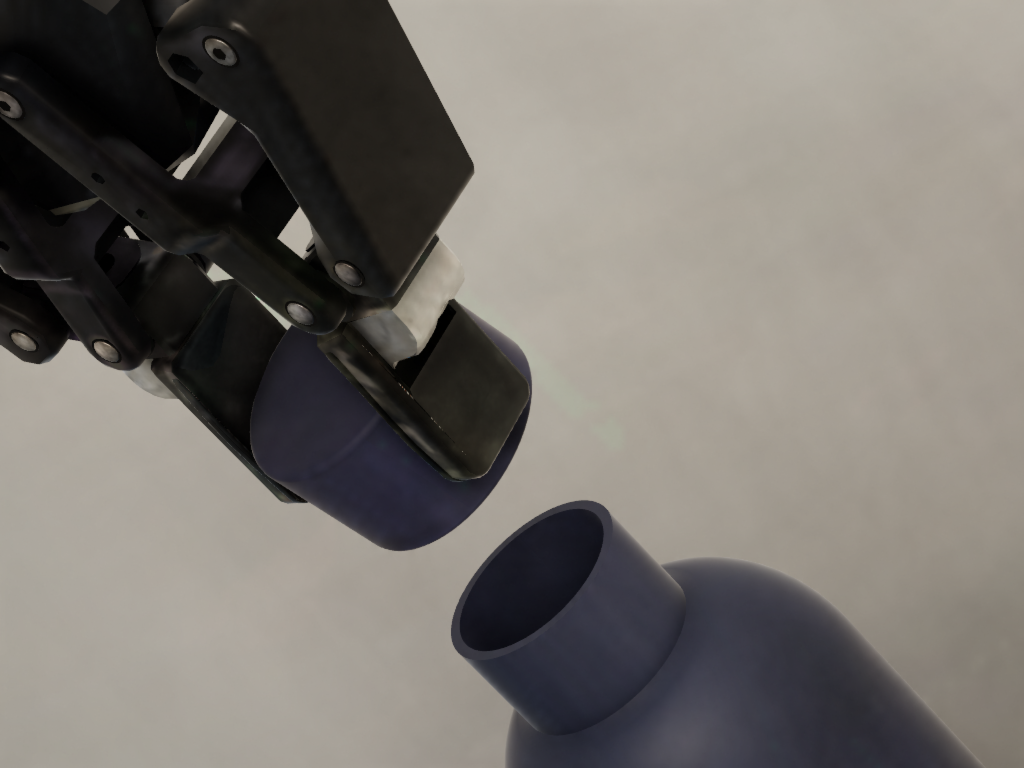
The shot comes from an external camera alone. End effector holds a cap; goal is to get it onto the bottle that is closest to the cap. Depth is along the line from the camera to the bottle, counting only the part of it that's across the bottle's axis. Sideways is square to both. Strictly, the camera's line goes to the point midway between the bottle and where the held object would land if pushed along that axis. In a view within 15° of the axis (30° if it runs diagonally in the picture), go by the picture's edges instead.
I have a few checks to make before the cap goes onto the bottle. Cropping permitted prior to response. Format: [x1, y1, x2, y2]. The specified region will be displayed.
[90, 168, 690, 768]
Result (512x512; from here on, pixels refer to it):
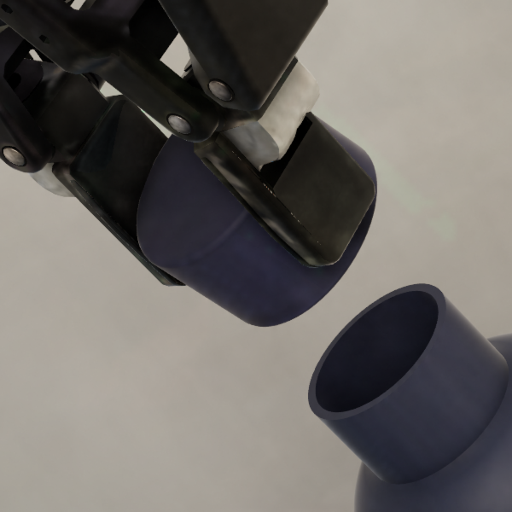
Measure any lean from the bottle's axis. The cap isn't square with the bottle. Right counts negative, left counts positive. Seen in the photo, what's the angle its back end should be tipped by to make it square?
-10°
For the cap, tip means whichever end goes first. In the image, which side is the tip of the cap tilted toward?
Right
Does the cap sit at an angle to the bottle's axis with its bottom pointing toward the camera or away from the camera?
away
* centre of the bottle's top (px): [376, 350]
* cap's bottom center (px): [304, 235]
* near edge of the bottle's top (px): [405, 381]
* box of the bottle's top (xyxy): [308, 283, 445, 419]
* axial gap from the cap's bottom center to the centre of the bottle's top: 0.0304 m
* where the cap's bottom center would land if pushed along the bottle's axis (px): [397, 331]
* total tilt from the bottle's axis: 13 degrees
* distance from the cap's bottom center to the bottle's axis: 0.0059 m
